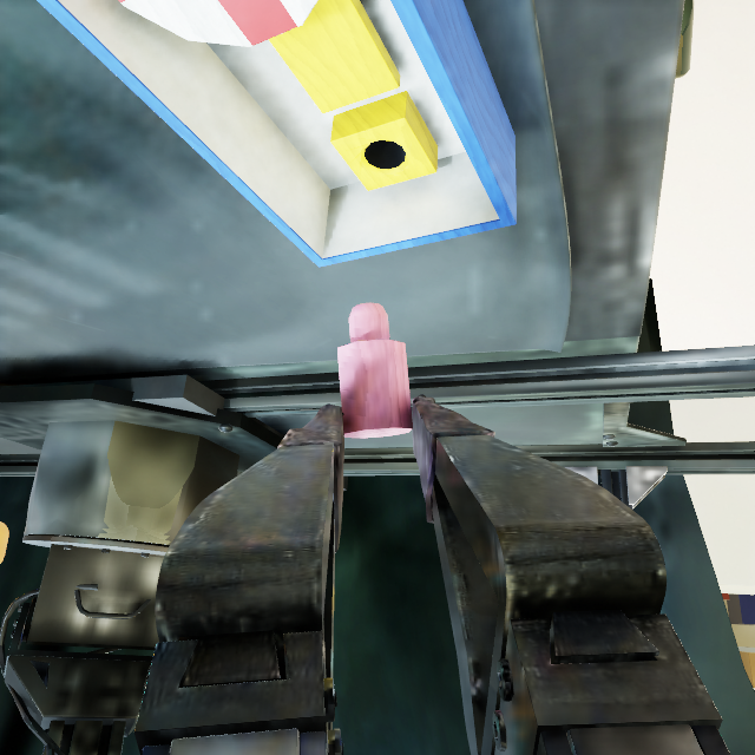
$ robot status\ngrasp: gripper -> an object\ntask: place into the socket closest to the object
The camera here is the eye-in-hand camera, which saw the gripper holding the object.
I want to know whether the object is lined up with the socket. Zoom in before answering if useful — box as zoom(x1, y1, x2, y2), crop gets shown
zoom(140, 100, 590, 550)
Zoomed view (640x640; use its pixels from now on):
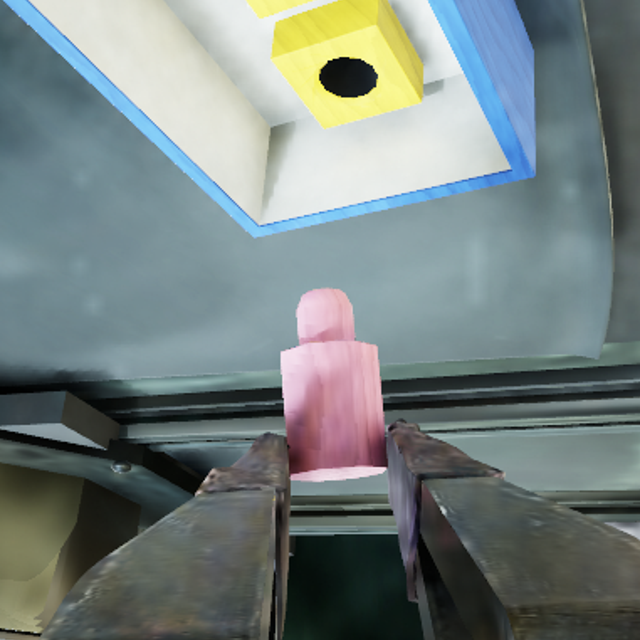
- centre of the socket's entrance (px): (348, 82)
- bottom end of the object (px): (323, 294)
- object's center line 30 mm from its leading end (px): (336, 457)
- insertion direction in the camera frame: [0.07, -0.93, 0.36]
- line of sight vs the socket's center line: 49°
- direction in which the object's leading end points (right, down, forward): [-0.08, -0.98, 0.21]
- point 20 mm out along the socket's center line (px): (341, 169)
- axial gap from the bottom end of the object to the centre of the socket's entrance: 41.6 mm
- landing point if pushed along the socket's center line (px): (338, 109)
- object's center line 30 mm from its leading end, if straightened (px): (310, 451)
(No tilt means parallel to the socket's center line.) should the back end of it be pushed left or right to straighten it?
left
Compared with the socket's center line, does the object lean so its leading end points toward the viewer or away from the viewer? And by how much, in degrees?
toward, 9°
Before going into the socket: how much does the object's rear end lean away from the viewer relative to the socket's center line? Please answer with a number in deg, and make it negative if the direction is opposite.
9
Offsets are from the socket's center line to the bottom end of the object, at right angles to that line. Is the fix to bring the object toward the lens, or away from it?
Toward the lens, 8.2 mm.
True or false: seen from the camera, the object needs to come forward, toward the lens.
True
